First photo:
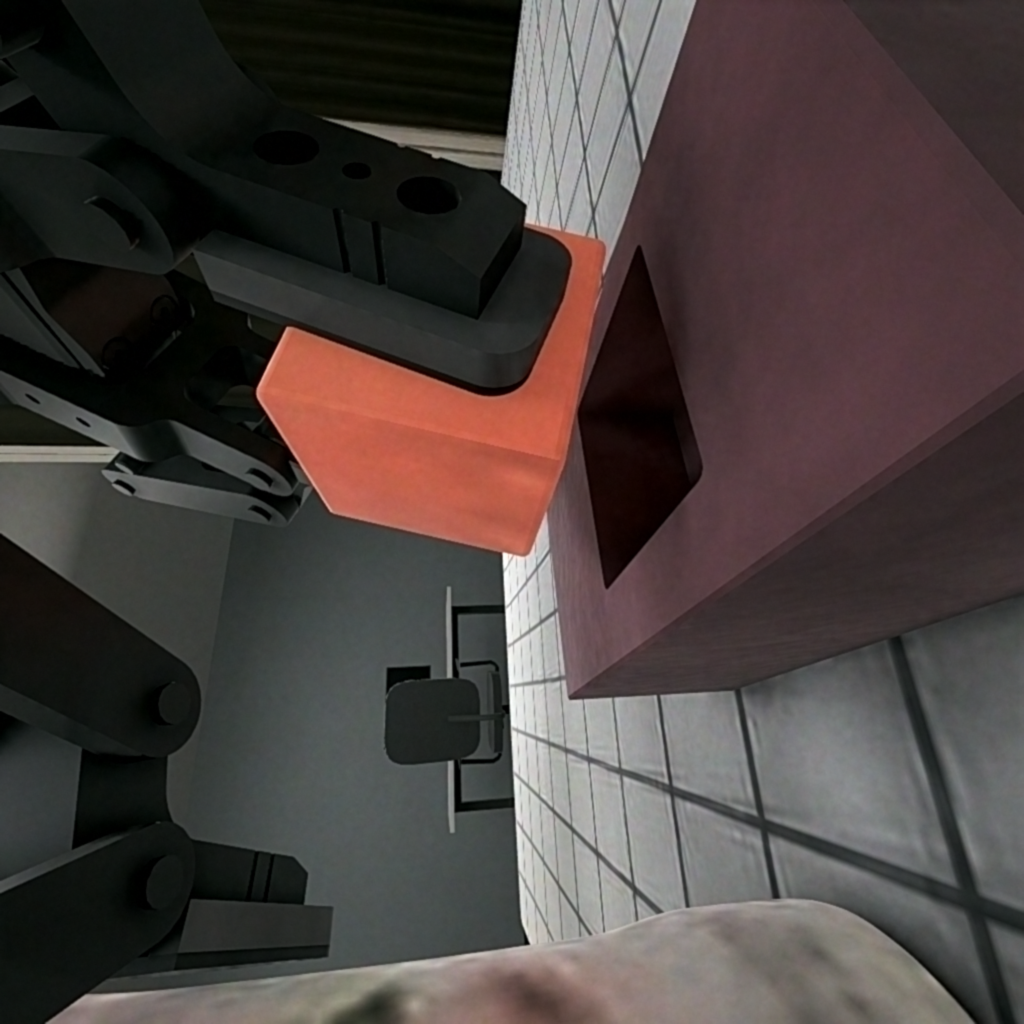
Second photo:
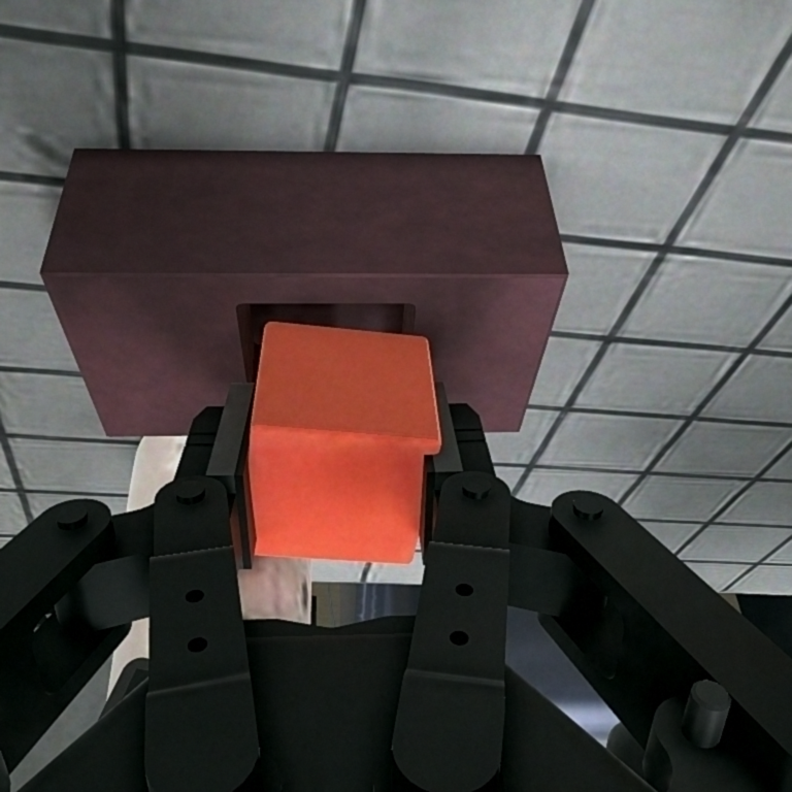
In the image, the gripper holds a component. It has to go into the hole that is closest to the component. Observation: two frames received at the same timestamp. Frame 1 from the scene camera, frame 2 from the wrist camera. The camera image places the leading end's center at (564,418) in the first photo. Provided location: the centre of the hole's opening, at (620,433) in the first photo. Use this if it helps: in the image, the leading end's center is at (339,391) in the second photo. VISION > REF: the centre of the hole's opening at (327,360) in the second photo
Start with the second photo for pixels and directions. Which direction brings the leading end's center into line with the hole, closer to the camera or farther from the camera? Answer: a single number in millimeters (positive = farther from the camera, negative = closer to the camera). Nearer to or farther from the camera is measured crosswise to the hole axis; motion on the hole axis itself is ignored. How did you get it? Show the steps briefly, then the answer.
The second photo: leading end at (339,391), hole at (327,360)
The first photo: leading end at (564,418), hole at (620,433)
Let g be the gap along the axis, d the offset away from the second photo's camera, and s the offset to the right in the second photo
s ≈ 2.7 mm
In the second photo it looks 7.1 mm out along the axis: 0.78 g + 0.62 d - 0.01 s = 7.1
In the first photo it looks 8.4 mm out along the axis: 0.94 g - 0.2 d - 0.27 s = 8.4
Solving: g = 9.6 mm, d = -0.6 mm
=> +0.6

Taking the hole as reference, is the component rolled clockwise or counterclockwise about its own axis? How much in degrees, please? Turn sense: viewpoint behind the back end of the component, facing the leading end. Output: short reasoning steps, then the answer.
Across its leading end, its midline runs from (261,384) to (415,398)
Matched to the hole, that would run from (261,391) to (416,392)
So it's rolled about 6° clockwise
=> clockwise, 6°

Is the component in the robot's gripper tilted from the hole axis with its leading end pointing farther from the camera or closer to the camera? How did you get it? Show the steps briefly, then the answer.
Leading end at (339,391)
30 mm back along its center line: (338,484)
If it were straight, that would be at (340,508)
The difference has a component of 19.5 px closer to the camera
At about 2.42 px/mm, that's 19.5 / 2.42 = 8.1 mm
Its back end leans asin(8.1 / 30) = 16° that way, so its leading end points farther from the camera
=> farther

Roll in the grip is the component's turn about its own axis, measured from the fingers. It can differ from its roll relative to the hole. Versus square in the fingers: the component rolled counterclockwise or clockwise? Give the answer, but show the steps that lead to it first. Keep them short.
Across its leading end, its midline runs from (261,384) to (415,398)
Square in the fingers, that would run from (261,392) to (416,390)
So it's rolled about 7° clockwise
=> clockwise

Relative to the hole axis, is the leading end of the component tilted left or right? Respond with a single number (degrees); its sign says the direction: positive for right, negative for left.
+1
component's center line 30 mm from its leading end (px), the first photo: (372,374)
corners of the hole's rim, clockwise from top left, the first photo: (639,239), (705,473), (605,592), (576,412)
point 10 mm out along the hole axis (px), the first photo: (558,432)
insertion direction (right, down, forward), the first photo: [0.99, -0.01, 0.14]
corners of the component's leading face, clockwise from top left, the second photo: (265,318), (429,334), (403,455), (257,443)
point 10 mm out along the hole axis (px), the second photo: (327,394)
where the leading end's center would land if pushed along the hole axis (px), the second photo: (338,358)
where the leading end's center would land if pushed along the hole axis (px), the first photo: (625,419)

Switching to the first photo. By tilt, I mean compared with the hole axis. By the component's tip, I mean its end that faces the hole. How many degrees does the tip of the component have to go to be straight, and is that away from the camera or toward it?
10°, away from the camera

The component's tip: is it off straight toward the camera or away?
Toward, by 10°.

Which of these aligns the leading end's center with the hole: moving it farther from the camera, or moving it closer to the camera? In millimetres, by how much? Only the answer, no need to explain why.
farther, 1.7 mm

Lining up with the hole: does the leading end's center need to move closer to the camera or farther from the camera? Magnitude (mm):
farther, 1.7 mm
